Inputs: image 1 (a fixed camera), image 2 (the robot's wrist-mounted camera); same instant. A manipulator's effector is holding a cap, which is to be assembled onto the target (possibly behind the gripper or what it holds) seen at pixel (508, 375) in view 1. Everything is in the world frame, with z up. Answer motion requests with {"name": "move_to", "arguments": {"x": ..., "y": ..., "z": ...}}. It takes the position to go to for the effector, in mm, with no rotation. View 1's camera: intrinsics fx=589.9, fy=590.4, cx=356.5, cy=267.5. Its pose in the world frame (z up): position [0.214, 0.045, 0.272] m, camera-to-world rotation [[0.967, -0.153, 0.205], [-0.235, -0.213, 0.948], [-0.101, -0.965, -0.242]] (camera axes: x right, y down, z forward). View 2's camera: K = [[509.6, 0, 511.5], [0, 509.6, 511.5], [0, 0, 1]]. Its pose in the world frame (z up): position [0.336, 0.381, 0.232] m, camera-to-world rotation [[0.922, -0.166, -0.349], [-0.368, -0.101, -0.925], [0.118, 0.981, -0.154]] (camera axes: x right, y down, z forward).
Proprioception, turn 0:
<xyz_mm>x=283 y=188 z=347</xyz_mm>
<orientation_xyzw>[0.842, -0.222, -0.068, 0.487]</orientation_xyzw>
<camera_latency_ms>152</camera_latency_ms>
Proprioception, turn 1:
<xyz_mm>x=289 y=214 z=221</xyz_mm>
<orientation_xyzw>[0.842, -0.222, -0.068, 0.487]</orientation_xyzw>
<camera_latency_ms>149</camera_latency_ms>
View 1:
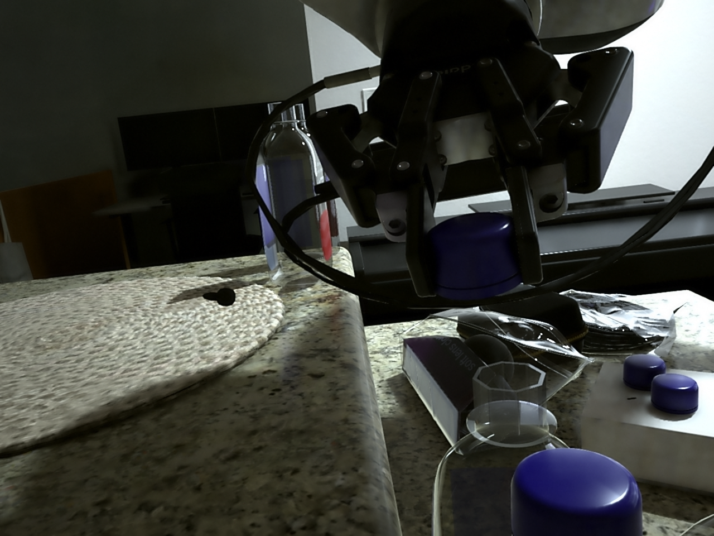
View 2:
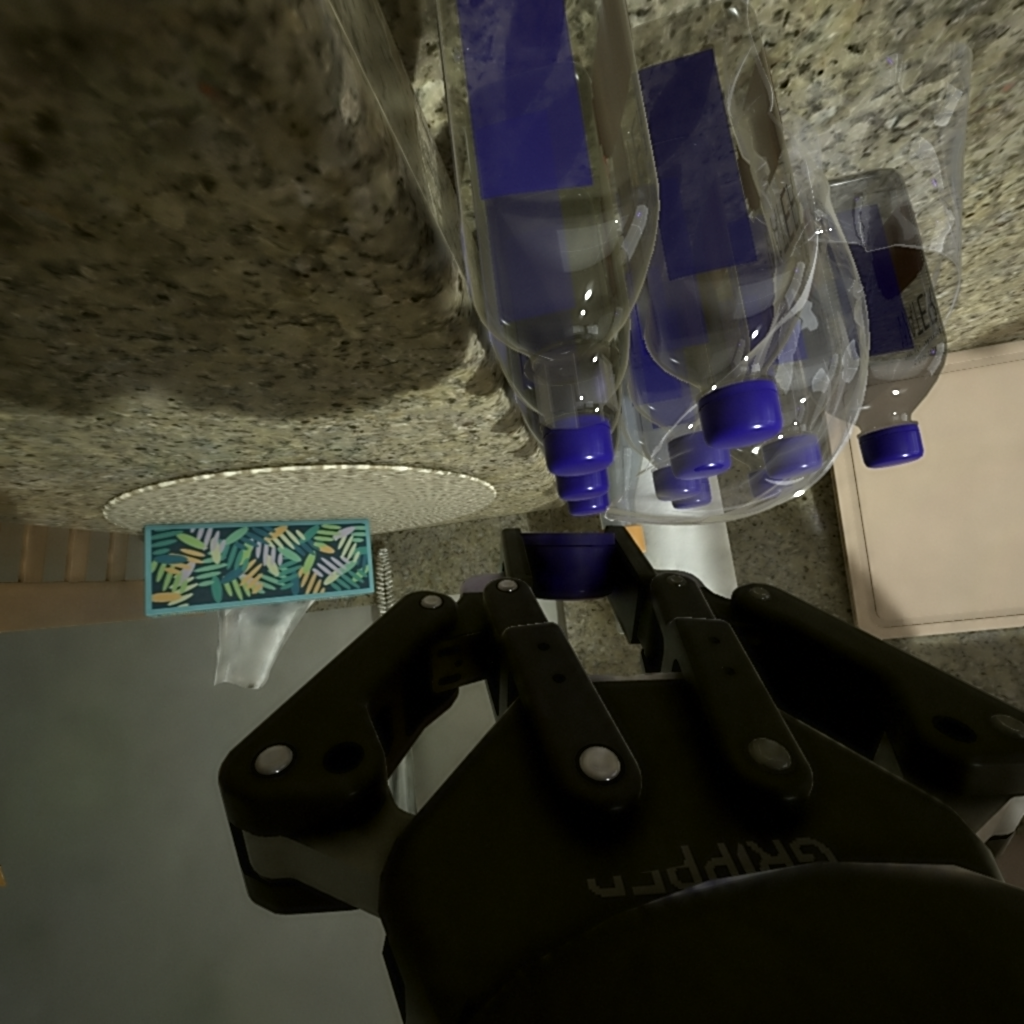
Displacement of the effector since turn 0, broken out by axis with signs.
x=6 y=26 z=-126
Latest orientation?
[0.842, -0.222, -0.068, 0.487]
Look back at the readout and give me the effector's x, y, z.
x=289 y=214 z=221
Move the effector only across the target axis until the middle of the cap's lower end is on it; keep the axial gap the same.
{"name": "move_to", "arguments": {"x": 298, "y": 214, "z": 221}}
